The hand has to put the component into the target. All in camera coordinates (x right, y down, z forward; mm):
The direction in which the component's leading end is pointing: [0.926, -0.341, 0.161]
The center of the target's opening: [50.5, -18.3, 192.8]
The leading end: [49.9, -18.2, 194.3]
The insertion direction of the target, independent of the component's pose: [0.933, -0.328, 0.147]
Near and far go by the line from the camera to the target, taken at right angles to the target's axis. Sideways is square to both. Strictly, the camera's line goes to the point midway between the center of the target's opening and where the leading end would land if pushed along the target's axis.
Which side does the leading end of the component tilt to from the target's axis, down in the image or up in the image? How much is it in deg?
Up, 1°
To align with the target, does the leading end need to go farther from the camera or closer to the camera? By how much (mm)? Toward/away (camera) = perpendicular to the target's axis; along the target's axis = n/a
Closer, 1.6 mm
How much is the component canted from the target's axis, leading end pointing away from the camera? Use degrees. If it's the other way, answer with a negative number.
1
